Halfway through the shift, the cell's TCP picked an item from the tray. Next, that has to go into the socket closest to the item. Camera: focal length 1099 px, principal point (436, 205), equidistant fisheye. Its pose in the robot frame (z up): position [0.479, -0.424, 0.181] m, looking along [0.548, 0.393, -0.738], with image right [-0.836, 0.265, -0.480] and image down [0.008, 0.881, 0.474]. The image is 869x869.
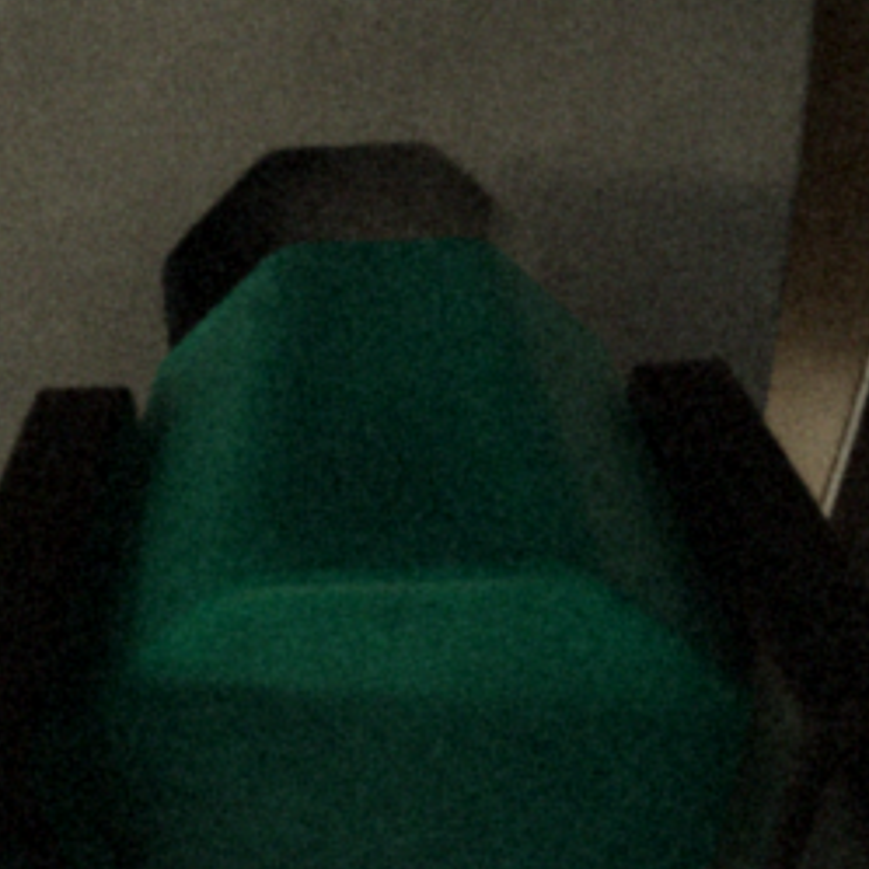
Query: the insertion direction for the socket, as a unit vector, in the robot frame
[0.64, 0.00, -0.77]

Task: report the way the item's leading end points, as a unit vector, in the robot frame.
[0.57, 0.04, -0.82]

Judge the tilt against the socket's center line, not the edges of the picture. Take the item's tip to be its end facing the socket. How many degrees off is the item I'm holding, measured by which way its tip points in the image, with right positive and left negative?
5°

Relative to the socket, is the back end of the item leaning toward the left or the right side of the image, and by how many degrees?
Toward the left side, 5 degrees

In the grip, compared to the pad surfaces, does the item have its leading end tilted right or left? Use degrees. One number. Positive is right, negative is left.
-1

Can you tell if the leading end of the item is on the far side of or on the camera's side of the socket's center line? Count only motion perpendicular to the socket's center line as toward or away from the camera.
camera's side

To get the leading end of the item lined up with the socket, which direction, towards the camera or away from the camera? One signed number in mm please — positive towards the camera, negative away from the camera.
-3

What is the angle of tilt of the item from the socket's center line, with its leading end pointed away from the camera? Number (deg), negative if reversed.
+2
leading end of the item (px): (385, 441)
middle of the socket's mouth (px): (352, 319)
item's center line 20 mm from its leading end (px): (396, 595)
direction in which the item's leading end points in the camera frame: [-0.08, -0.35, 0.93]
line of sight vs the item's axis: 33 degrees
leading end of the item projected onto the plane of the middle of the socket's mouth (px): (352, 293)
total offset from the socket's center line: 3 mm
